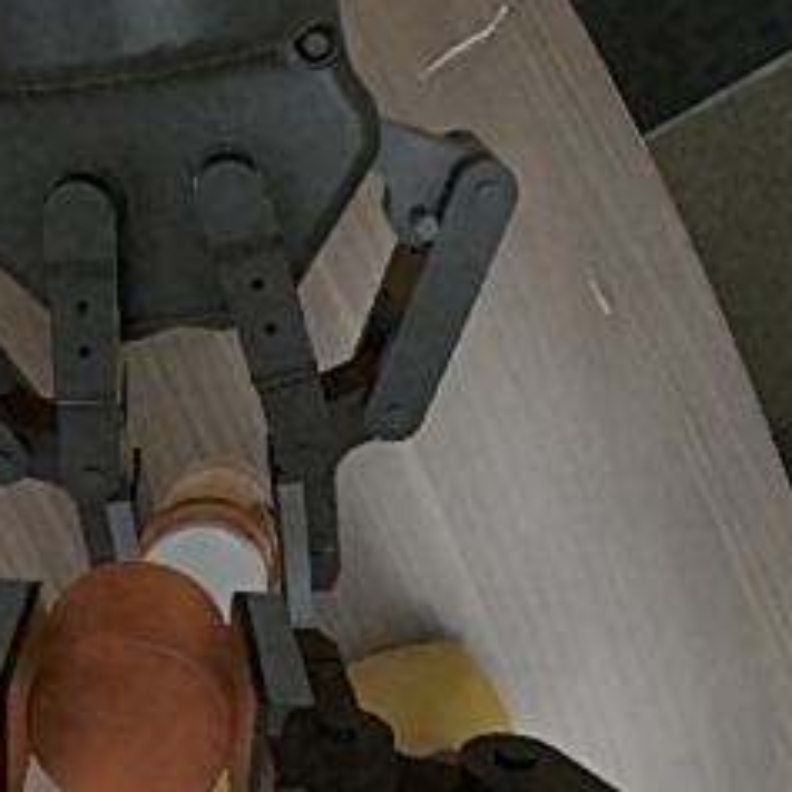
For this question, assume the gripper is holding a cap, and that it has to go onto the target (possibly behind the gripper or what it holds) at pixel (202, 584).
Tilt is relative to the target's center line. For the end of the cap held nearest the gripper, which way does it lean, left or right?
right
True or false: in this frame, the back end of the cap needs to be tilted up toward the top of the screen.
True
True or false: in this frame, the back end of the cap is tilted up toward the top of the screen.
False
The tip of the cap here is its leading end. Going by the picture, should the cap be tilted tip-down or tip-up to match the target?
tip-down
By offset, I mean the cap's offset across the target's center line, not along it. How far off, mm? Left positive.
7.3 mm
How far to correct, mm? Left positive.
-7.3 mm
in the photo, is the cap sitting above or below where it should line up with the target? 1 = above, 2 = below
2
